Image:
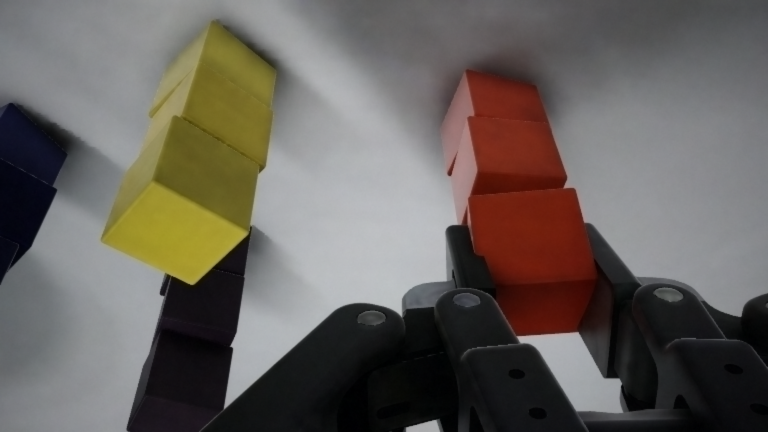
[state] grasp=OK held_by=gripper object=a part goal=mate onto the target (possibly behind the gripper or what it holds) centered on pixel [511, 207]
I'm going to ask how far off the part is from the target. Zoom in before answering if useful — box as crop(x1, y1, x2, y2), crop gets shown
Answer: crop(330, 40, 690, 400)
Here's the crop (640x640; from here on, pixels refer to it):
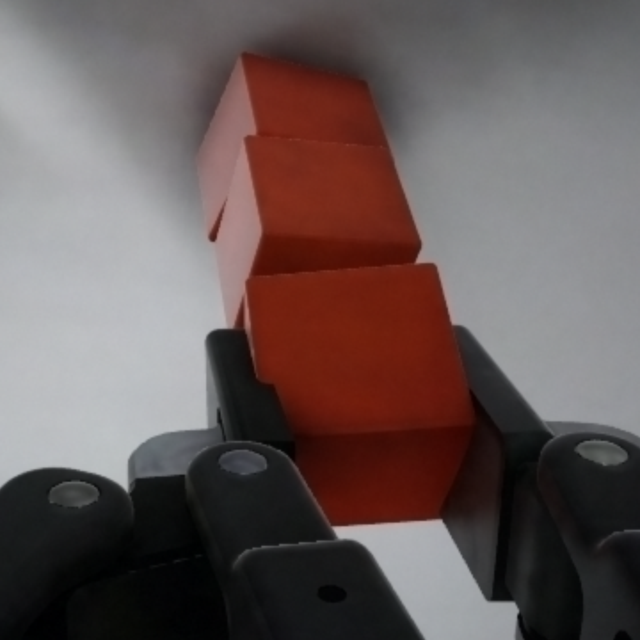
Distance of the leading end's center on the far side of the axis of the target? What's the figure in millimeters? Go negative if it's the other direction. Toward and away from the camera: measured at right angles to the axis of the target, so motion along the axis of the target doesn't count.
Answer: -12.8
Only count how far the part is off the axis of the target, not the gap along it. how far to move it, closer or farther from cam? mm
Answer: farther, 12.8 mm
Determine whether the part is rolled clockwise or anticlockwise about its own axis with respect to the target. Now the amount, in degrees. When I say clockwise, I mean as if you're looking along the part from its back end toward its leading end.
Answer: anticlockwise, 13.6°
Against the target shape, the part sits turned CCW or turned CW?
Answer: CCW
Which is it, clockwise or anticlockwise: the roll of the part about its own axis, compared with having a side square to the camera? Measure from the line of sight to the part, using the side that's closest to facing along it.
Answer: clockwise
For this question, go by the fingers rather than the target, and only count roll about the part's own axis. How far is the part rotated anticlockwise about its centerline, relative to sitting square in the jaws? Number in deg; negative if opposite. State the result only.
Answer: +5.2
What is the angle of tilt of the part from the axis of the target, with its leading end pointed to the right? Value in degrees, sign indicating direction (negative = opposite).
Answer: +2.7
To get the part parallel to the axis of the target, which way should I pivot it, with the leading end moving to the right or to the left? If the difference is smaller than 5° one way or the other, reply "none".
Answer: none
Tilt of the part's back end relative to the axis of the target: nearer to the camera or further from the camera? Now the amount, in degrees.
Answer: further, 7.9°
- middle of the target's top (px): [323, 298]
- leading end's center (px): [334, 323]
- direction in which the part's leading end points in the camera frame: [-0.03, -0.80, 0.61]
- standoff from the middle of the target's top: 18.2 mm
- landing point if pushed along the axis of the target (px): [313, 239]
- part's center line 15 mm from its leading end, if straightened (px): [353, 403]
